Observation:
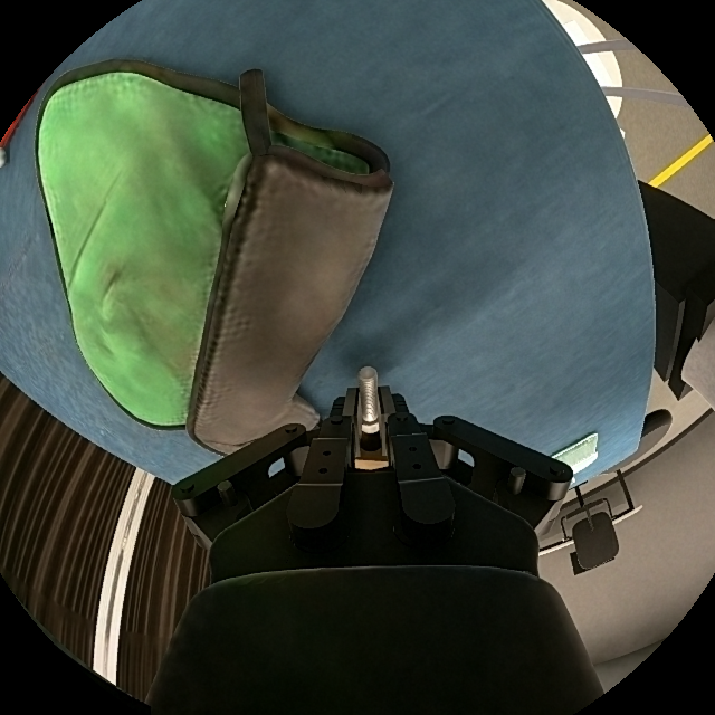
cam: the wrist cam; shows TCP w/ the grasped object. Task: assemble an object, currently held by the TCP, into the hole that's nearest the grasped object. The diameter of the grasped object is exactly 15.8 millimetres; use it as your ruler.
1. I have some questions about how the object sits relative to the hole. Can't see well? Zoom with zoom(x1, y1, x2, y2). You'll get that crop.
zoom(300, 350, 430, 480)
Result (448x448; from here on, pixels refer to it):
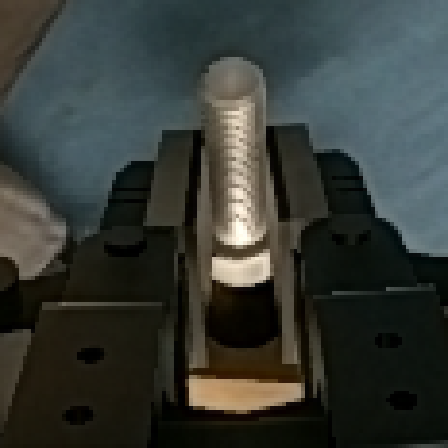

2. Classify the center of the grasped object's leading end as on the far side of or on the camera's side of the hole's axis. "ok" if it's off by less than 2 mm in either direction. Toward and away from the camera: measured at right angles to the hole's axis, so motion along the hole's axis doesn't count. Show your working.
Leading end at [241, 251], hole at [246, 308]
Gap along the axis ≈ 2.3 mm
Pushed straight in, it lands at [243, 257]
Its miss has a component of 49.2 px away from the camera
Scale that way ≈ 4.57 px/mm
Offset = 49.2 / 4.57 = 10.8 mm
Final answer: Far side

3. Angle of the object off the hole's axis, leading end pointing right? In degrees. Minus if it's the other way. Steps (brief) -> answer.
Leading end at [241, 251]
30 mm back along its center line: [236, 157]
If it were straight, that would be at [208, 150]
The difference has a component of 24.2 px right
At about 6.29 px/mm, that's 24.2 / 6.29 = 3.8 mm
Its rear end leans asin(3.8 / 30) = 7° that way, so its leading end points left
Final answer: -7

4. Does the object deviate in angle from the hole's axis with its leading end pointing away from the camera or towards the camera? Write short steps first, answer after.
Leading end at [241, 251]
30 mm back along its center line: [236, 157]
If it were straight, that would be at [208, 150]
The difference has a component of 13.6 px towards the camera
At about 4.76 px/mm, that's 13.6 / 4.76 = 2.9 mm
Its rear end leans asin(2.9 / 30) = 6° that way, so its leading end points away from the camera
Final answer: Away

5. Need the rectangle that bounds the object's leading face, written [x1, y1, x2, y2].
[197, 214, 284, 289]

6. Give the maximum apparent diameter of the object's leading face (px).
87

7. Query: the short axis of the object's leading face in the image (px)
74

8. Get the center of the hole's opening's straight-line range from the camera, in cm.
17.9 cm

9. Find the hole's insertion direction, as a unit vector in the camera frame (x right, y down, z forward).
[0.21, 0.71, 0.67]

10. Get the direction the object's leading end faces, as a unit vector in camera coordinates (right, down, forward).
[0.06, 0.68, 0.73]

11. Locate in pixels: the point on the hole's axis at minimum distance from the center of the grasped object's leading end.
[244, 302]
